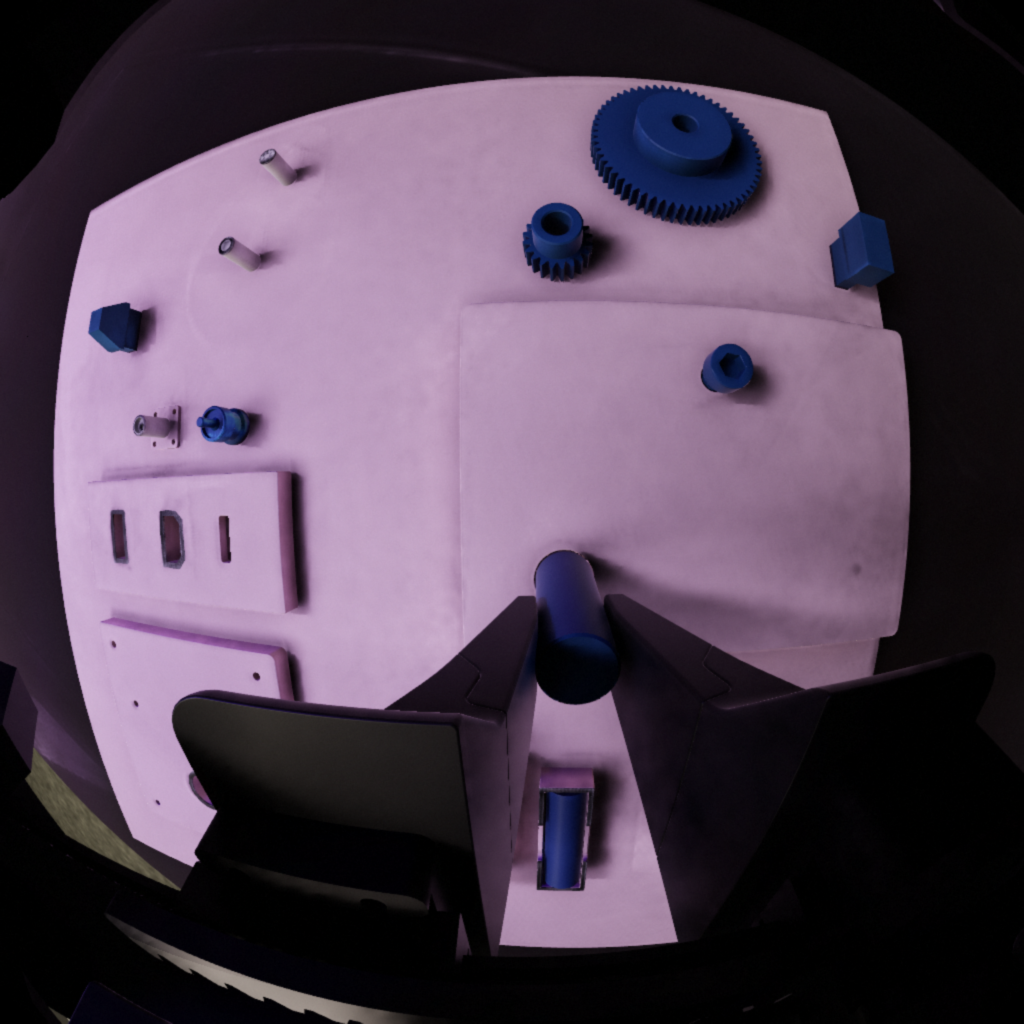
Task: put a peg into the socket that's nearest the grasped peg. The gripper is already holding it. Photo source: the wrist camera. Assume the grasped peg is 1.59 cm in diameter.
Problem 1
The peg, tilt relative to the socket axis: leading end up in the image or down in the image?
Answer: up
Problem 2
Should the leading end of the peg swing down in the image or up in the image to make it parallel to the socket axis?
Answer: down
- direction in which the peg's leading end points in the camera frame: [0.05, -0.22, 0.97]
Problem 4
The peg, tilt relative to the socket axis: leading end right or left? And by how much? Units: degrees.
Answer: left, 3°
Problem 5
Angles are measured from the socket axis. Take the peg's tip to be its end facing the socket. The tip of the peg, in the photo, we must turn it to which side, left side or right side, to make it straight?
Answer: right
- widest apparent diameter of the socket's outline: 60 px
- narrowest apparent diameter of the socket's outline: 58 px
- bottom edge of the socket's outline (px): (563, 608)
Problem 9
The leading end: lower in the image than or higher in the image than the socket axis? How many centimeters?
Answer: higher, 0.16 cm
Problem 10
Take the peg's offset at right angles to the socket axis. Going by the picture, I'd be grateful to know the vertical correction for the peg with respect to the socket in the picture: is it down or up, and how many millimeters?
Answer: Down, 1.6 mm
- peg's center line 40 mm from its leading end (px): (574, 647)
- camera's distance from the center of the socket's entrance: 13.9 cm
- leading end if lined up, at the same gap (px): (564, 583)
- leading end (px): (564, 577)
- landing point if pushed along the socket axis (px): (564, 574)
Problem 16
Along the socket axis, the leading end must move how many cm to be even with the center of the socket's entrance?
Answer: Unclear when looking along the axis: roughly 0.10 to 1.60 cm. A side view would settle it.
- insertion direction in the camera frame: [0.10, -0.07, 0.99]
